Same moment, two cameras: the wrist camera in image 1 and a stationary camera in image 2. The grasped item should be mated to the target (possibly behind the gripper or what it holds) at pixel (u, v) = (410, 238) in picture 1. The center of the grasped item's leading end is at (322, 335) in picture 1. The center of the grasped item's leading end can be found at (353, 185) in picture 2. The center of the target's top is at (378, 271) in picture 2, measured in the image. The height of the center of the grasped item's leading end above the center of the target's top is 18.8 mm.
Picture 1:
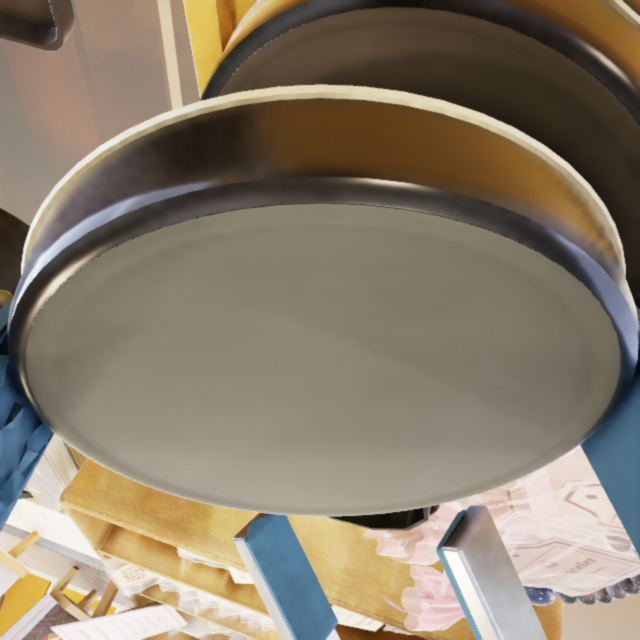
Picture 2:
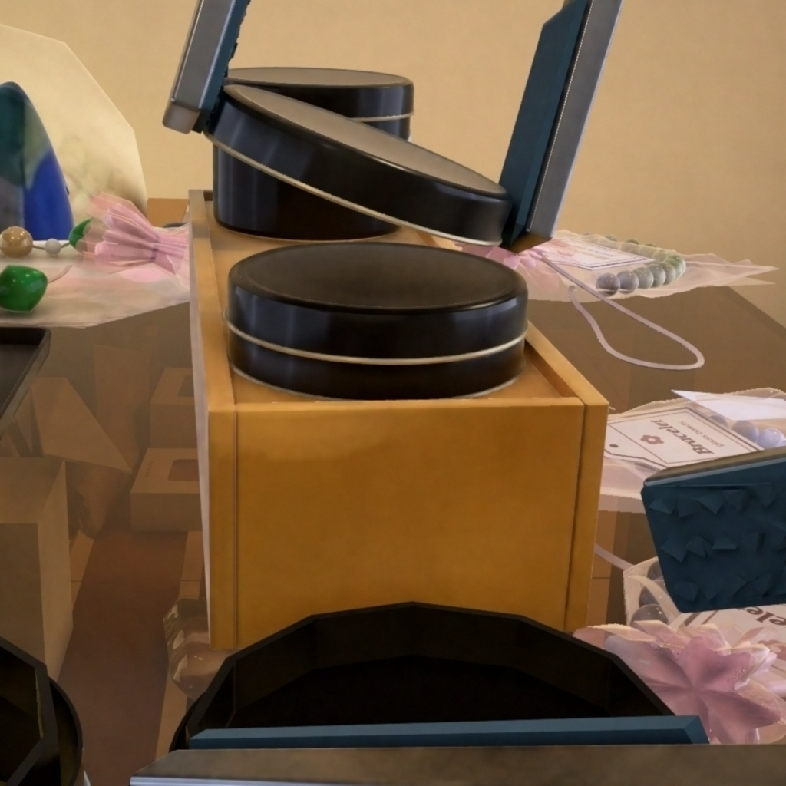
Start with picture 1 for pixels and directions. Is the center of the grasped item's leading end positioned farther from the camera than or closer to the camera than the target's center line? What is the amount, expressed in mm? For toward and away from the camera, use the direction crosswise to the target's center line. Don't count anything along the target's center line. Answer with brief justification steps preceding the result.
Picture 1: leading end at (322, 335), target at (410, 238)
Picture 2: leading end at (353, 185), target at (378, 271)
Let g be the gap along the axis, d the offset away from picture 1's camera, and s the offset to the right in picture 1
s ≈ -5.9 mm
In picture 1 it looks 14.3 mm out along the axis: 0.71 g + 0.71 d + 0.03 s = 14.3
In picture 2 it looks 17.9 mm out along the axis: 0.97 g - 0.23 d - 0.01 s = 17.9
Solving: g = 18.8 mm, d = 1.6 mm
Final answer: 1.6 mm farther
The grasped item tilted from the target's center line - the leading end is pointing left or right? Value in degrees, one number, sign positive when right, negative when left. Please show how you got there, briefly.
Leading end at (322, 335)
10 mm back along its center line: (322, 409)
If it were straight, that would be at (293, 404)
The difference has a component of 28.6 px right
At about 9.08 px/mm, that's 28.6 / 9.08 = 3.1 mm
Its back end leans asin(3.1 / 10) = 18° that way, so its leading end points left
Final answer: -18
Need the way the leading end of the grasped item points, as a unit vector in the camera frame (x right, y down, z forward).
[0.01, -0.79, 0.61]
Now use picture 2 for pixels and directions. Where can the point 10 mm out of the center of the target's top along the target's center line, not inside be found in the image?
(380, 226)
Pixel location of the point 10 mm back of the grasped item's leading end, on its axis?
(370, 140)
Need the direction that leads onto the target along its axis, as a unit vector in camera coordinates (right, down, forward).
[-0.04, 0.94, 0.33]
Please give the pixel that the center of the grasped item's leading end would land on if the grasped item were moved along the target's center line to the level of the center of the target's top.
(351, 272)
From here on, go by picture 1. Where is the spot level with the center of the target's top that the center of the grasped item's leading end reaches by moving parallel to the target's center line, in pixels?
(366, 230)
